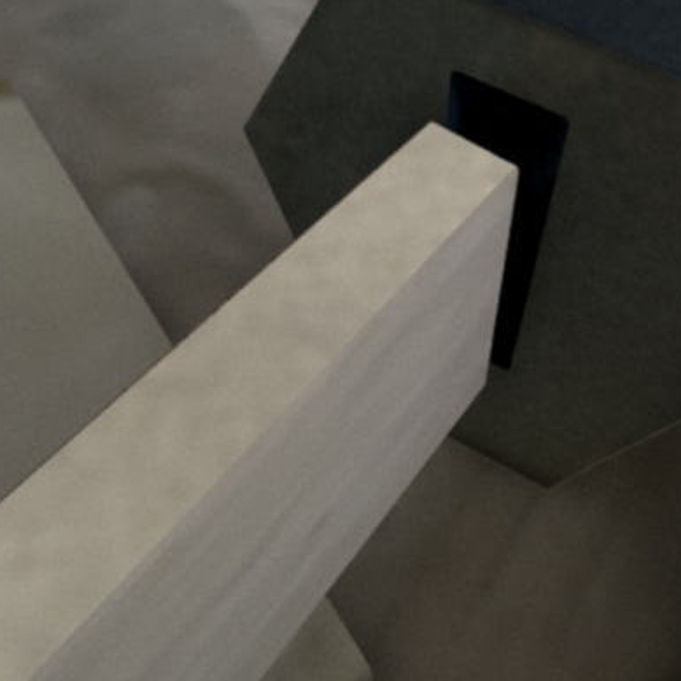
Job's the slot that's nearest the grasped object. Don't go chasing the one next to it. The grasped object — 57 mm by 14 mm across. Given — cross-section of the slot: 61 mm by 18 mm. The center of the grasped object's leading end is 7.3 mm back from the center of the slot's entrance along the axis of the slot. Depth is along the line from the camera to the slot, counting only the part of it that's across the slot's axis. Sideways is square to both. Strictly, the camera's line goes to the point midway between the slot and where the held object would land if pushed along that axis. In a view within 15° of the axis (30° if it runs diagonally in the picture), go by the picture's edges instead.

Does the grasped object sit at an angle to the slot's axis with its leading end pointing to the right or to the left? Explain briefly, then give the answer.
Leading end at [463, 274]
50 mm back along its center line: [224, 543]
If it were straight, that would be at [249, 553]
The difference has a component of 26.0 px to the left
At about 8.59 px/mm, that's 26.0 / 8.59 = 3.0 mm
Its tail end leans asin(3.0 / 50) = 3° that way, so its leading end points to the right
Final answer: Right
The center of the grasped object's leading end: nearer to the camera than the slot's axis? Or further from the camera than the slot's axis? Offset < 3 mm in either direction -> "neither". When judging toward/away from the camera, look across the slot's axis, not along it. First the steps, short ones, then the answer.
Leading end at [463, 274], slot at [485, 246]
Gap along the axis ≈ 7.3 mm
Pushed straight in, it lands at [485, 246]
Its miss has a component of 0.8 px nearer to the camera
Scale that way ≈ 3.85 px/mm
Offset = 0.8 / 3.85 = 0.2 mm
Final answer: neither
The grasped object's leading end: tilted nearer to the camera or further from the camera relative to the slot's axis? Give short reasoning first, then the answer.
If it were straight, the grasped object would be seen about 54° from end-on
It's seen about 59° from end-on
Its tail end leans 59 - 54 = 5° further from the camera, so its leading end points nearer to the camera
Final answer: Nearer
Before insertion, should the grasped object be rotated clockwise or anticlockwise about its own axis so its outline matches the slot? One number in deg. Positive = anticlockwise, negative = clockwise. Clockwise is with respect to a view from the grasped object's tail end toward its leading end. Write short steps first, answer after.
Across its leading end, its midline runs from [427, 253] to [500, 296]
Matched to the slot, that would run from [427, 253] to [500, 296]
So it's rolled about 0°
Final answer: 0
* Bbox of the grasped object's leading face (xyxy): [425, 117, 521, 383]
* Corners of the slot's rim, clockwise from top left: [451, 68], [570, 119], [509, 372], [428, 331]
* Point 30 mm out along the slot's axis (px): [382, 380]
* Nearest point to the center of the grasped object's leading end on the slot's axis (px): [463, 275]
